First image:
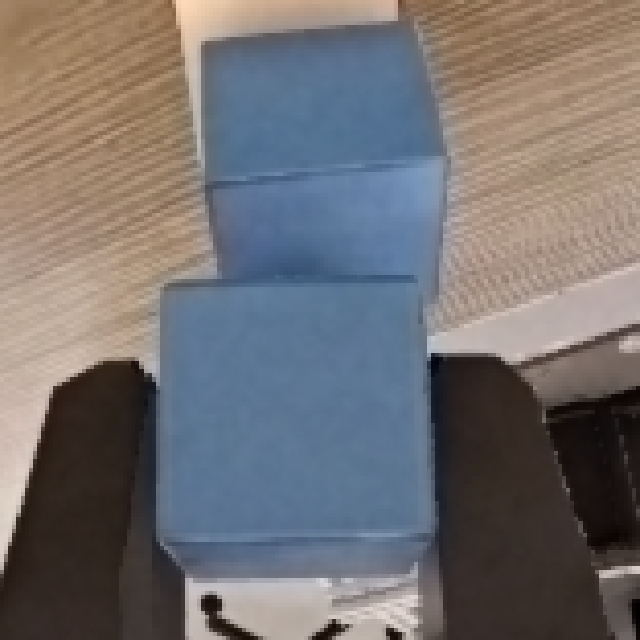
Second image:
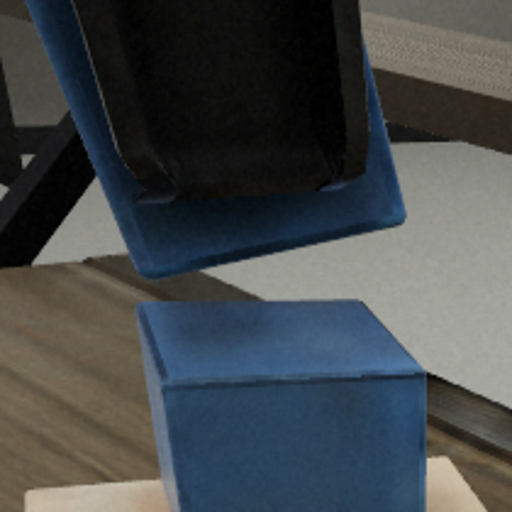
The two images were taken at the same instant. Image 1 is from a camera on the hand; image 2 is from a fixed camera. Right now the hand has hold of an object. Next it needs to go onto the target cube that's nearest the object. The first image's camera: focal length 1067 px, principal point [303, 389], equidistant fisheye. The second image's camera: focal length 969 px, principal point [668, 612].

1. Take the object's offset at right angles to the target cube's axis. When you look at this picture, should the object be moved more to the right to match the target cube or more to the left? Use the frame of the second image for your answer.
right
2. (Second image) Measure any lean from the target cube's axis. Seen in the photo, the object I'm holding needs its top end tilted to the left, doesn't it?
No
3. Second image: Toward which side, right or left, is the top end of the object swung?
left
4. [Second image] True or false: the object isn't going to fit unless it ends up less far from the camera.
True
